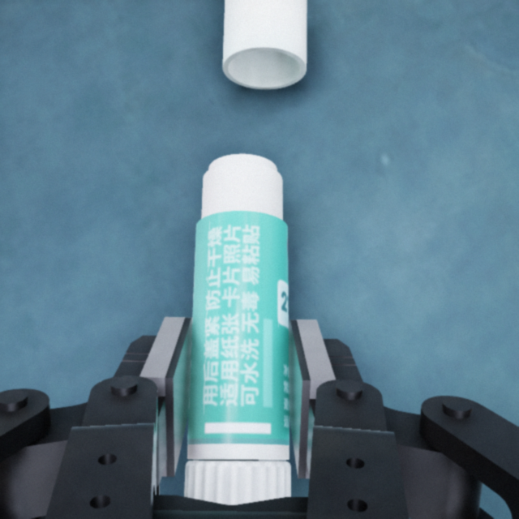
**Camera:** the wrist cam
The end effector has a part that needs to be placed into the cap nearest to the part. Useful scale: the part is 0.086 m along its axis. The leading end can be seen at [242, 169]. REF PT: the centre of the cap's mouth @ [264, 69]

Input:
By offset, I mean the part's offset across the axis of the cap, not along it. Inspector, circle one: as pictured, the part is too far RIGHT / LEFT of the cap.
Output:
Left
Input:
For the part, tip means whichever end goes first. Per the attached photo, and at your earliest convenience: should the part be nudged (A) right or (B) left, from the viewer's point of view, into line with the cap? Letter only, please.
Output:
A
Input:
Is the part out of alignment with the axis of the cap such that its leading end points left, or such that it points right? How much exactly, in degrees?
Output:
Left, 1 deg
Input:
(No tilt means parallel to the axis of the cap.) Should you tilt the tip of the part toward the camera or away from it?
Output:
toward
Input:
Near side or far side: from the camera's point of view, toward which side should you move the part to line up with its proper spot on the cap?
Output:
Far side
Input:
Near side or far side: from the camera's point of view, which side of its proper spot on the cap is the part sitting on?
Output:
Near side
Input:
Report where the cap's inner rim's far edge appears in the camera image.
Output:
[263, 87]
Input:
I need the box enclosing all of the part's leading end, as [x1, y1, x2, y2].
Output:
[208, 153, 277, 184]
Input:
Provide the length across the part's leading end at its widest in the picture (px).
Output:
68 px
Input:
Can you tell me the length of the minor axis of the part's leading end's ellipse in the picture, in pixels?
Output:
31 px
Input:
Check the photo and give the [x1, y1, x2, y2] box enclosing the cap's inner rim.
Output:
[228, 50, 300, 87]
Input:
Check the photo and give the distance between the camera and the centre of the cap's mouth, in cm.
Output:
19.5 cm
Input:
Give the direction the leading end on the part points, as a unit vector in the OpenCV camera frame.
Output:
[0.01, -0.95, 0.31]
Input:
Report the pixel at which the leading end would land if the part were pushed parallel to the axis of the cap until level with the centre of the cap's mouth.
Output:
[246, 51]
